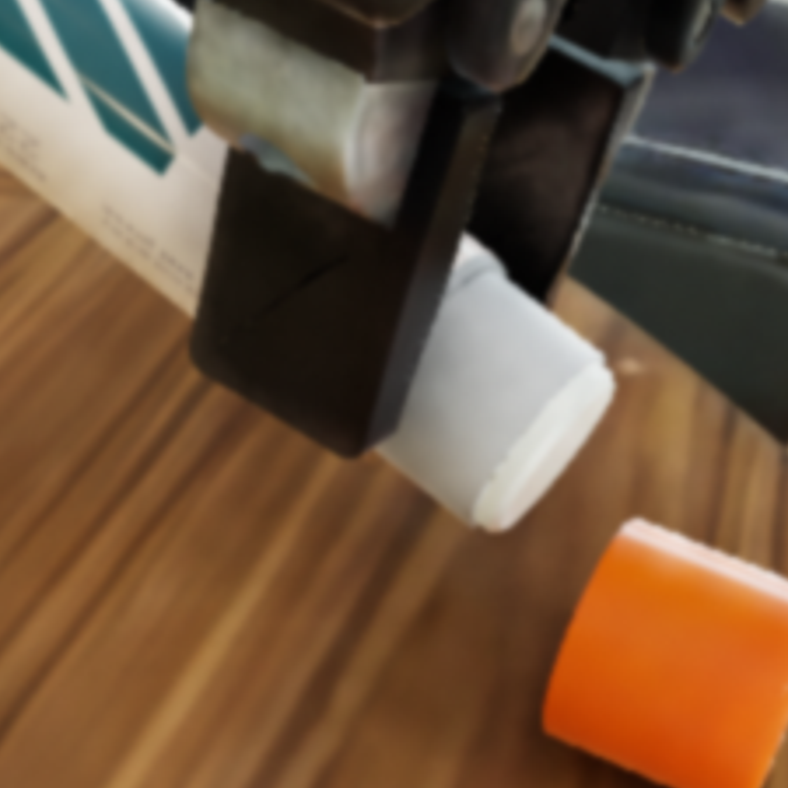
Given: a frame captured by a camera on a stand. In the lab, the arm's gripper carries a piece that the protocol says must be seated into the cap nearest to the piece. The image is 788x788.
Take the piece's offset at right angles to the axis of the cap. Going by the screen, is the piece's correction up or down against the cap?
The correction is down on the screen.
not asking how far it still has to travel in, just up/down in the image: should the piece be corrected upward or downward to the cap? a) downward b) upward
a
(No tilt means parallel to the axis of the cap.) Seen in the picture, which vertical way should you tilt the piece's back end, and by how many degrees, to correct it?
Down, 16°
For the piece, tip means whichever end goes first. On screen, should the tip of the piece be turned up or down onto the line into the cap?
up
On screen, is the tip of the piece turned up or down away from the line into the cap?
down
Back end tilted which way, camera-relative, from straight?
Toward the camera.
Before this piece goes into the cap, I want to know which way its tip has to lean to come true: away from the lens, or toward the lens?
Toward the lens
